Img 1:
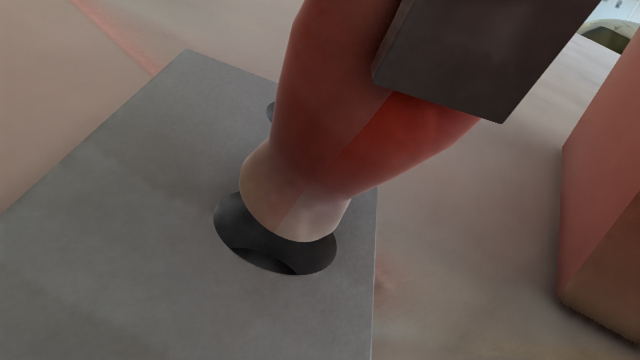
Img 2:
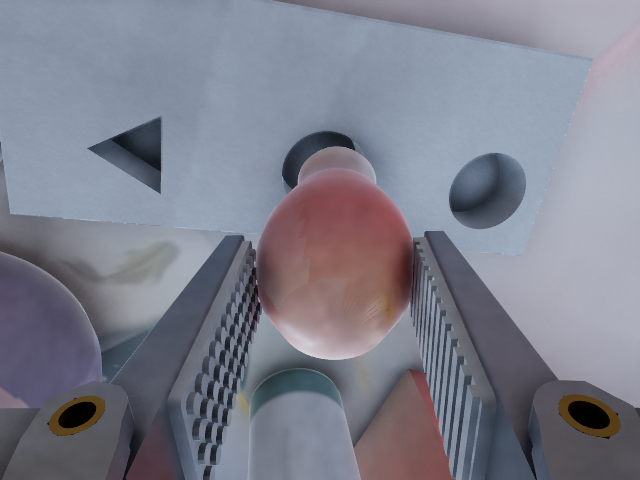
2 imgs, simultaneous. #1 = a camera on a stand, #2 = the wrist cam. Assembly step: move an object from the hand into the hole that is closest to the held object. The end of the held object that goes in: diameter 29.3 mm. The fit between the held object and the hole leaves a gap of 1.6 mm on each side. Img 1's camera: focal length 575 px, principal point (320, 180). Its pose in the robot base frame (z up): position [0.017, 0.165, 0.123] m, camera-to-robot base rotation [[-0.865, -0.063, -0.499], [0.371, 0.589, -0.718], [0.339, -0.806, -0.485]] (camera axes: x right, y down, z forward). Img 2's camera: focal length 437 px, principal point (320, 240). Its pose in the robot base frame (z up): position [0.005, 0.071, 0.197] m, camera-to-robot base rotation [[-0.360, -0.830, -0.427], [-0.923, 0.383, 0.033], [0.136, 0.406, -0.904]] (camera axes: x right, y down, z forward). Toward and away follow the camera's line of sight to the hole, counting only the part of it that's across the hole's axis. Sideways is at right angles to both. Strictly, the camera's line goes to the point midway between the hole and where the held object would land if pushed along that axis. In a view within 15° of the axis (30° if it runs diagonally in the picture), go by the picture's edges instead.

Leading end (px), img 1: (286, 199)
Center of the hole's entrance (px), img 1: (276, 229)
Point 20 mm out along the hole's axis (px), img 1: (302, 163)
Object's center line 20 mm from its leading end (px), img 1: (327, 144)
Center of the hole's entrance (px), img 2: (325, 174)
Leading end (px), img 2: (336, 180)
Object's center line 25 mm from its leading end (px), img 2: (336, 216)
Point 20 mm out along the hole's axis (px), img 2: (334, 190)
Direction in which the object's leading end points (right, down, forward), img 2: [0.04, -0.57, 0.82]
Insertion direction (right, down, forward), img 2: [-0.14, -0.41, 0.90]
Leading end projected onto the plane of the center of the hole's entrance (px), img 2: (333, 174)
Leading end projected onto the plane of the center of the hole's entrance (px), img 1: (277, 222)
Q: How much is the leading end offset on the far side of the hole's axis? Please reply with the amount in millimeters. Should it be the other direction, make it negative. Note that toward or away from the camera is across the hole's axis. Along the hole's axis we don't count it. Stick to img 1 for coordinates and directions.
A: 3
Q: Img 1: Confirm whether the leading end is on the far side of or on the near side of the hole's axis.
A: Far side
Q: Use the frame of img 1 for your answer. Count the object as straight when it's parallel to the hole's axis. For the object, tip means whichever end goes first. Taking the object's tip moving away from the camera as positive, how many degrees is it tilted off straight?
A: 8°
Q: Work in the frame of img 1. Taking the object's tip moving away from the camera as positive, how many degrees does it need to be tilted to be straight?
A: -8°
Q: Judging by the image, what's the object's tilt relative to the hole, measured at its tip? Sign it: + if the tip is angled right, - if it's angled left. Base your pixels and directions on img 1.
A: -12°
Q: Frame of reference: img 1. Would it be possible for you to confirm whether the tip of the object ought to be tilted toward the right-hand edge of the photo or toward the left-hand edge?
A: It ought to be tilted toward the right-hand edge.
